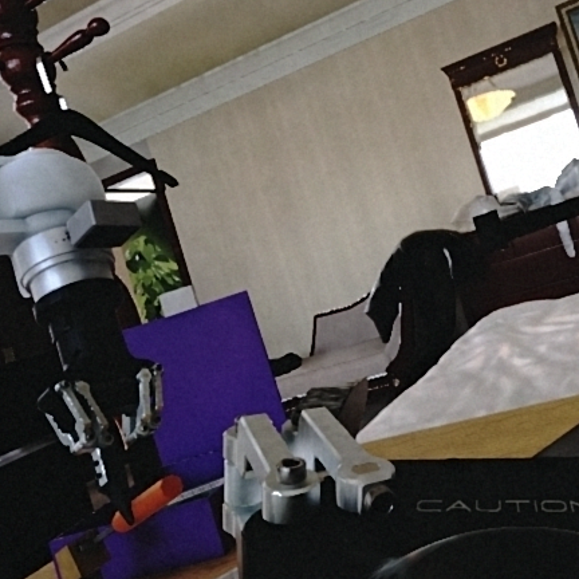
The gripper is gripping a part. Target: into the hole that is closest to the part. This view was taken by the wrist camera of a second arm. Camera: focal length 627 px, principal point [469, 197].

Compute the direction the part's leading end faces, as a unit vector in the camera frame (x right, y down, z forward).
[-0.72, 0.56, 0.41]
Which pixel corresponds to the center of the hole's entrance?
[85, 543]
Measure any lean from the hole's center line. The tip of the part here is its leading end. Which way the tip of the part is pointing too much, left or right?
It points too much to the left.
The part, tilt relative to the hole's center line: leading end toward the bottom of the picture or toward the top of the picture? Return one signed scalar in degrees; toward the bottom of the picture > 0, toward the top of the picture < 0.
-1
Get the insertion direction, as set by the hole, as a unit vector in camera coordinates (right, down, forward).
[-0.69, 0.59, 0.41]
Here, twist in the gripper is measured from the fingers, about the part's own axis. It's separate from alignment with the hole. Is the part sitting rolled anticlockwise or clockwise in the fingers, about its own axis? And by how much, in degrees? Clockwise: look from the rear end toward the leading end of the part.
6° anticlockwise
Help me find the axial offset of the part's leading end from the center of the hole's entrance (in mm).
5
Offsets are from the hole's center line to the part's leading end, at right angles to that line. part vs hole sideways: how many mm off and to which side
2 mm, right
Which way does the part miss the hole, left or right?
right
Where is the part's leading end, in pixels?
[88, 544]
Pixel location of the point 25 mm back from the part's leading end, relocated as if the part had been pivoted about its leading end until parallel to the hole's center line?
[101, 533]
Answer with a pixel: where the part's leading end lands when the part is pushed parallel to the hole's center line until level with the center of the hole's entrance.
[85, 547]
